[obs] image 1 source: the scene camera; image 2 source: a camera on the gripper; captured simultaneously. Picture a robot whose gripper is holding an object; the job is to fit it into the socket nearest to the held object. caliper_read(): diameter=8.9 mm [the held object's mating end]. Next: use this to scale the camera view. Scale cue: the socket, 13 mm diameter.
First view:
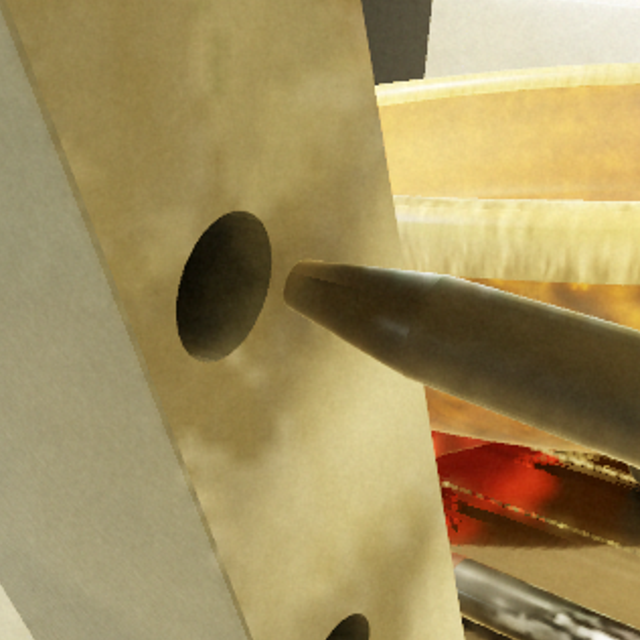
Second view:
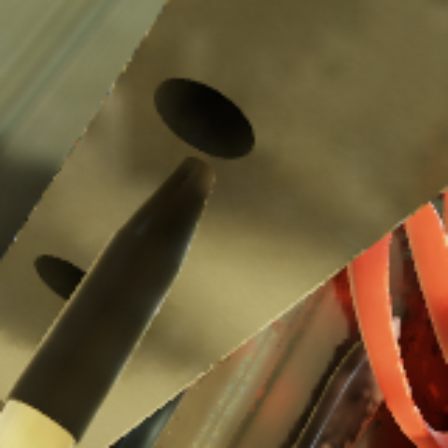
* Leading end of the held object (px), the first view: (293, 282)
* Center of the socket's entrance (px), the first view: (225, 288)
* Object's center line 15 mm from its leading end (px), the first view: (462, 339)
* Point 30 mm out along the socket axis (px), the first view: (568, 382)
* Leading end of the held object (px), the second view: (201, 166)
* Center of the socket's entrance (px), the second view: (203, 119)
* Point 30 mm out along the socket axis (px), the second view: (66, 322)
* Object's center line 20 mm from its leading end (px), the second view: (110, 311)
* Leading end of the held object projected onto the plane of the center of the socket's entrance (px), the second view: (222, 133)
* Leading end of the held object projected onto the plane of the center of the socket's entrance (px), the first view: (244, 269)
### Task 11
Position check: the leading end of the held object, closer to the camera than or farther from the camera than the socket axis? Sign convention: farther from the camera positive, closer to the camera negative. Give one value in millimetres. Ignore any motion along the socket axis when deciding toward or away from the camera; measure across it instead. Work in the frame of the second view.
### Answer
0
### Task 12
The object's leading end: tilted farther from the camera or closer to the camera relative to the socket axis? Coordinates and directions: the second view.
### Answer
Closer
